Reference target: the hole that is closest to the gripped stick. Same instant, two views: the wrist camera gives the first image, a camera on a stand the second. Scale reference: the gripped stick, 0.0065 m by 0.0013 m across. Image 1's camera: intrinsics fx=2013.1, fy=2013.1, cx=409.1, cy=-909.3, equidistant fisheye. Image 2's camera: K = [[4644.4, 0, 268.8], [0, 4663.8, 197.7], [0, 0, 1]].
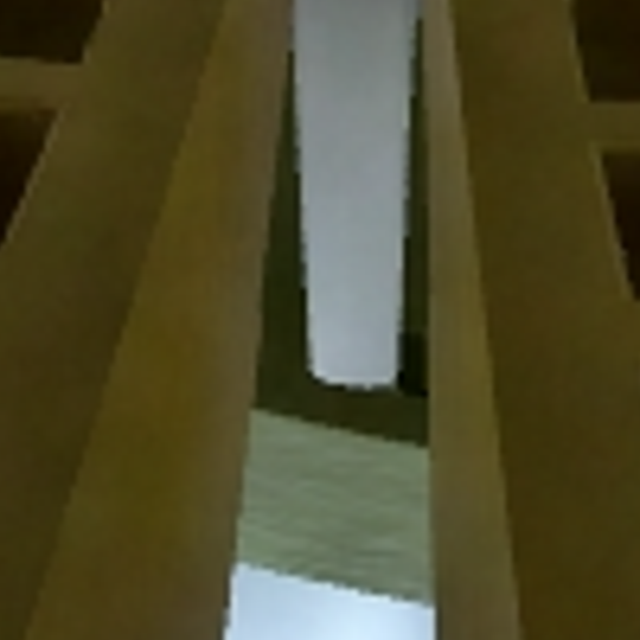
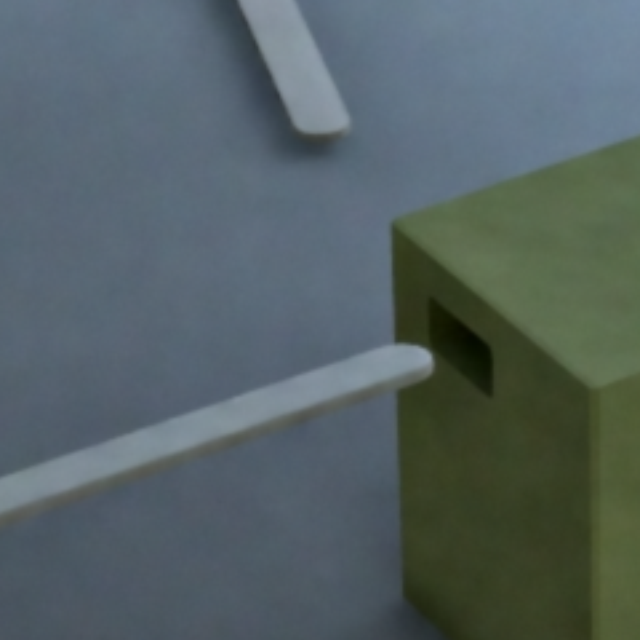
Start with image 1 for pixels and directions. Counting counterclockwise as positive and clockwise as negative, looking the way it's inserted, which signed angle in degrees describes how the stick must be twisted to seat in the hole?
-9°
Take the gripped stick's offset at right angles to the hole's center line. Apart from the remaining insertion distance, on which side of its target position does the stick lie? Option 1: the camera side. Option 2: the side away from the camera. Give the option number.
1
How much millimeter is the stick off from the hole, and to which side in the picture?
7.0 mm to the left
